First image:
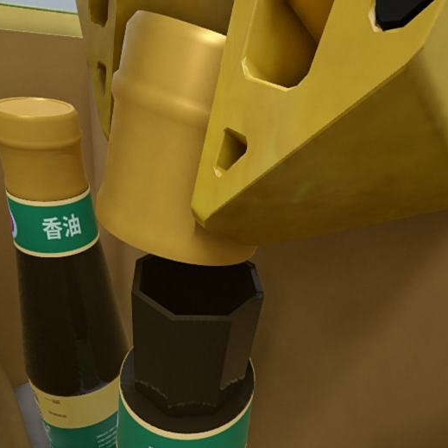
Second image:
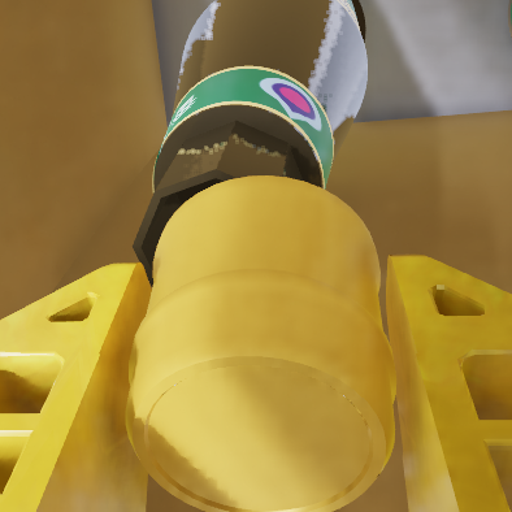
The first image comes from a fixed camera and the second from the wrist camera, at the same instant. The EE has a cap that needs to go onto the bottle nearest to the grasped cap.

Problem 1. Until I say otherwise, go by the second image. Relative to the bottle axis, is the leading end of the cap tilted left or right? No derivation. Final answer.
left
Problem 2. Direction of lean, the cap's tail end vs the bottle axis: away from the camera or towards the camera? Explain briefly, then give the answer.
Leading end at (264, 269)
30 mm back along its center line: (257, 421)
If it were straight, that would be at (245, 377)
The difference has a component of 43.2 px away from the camera
At about 6.96 px/mm, that's 43.2 / 6.96 = 6.2 mm
Its tail end leans asin(6.2 / 30) = 12° that way, so its leading end points towards the camera
Answer: away
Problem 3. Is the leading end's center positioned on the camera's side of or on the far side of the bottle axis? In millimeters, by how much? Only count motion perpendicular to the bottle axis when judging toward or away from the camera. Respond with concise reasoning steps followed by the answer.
The second image: leading end at (264, 269), bottle at (215, 252)
The first image: leading end at (180, 225), bottle at (199, 276)
Let g be the gap along the axis, d the offset away from the second image's camera, and s the offset to the right in the second image
s ≈ 8.2 mm
In the second image it looks 0.1 mm out along the axis: 0.42 g + 0.9 d - 0.07 s = 0.1
In the first image it looks 10.4 mm out along the axis: 0.8 g + 0.17 d + 0.58 s = 10.4
Solving: g = 7.7 mm, d = -2.8 mm
Answer: camera's side, 2.8 mm
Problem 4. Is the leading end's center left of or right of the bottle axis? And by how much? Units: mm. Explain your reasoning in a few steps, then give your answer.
Leading end at (264, 269), bottle at (215, 252)
Gap along the axis ≈ 7.7 mm
Pushed straight on, it lands at (268, 249)
Its miss has a component of 50.4 px right
Scale that way ≈ 6.12 px/mm
Offset = 50.4 / 6.12 = 8.2 mm
Answer: right, 8.2 mm
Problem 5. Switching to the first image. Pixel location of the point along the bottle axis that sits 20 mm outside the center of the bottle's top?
(207, 187)
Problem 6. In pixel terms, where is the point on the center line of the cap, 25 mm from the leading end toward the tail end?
(211, 100)
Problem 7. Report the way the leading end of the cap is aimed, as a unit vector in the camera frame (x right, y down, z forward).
[-0.30, 0.85, 0.44]
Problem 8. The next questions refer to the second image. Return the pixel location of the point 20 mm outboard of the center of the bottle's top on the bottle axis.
(196, 309)
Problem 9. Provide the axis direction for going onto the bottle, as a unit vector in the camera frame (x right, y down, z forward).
[0.18, -0.38, 0.91]
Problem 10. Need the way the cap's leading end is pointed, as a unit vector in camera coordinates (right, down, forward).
[0.12, -0.58, 0.81]
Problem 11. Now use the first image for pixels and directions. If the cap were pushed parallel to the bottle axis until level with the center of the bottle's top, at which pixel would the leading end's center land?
(178, 255)
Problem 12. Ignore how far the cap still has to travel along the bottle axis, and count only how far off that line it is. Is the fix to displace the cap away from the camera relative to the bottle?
No
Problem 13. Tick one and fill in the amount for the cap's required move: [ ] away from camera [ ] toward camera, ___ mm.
Toward camera, 7.3 mm
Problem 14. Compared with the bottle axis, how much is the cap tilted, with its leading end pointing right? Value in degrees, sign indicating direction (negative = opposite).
-10
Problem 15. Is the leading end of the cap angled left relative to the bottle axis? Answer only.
yes
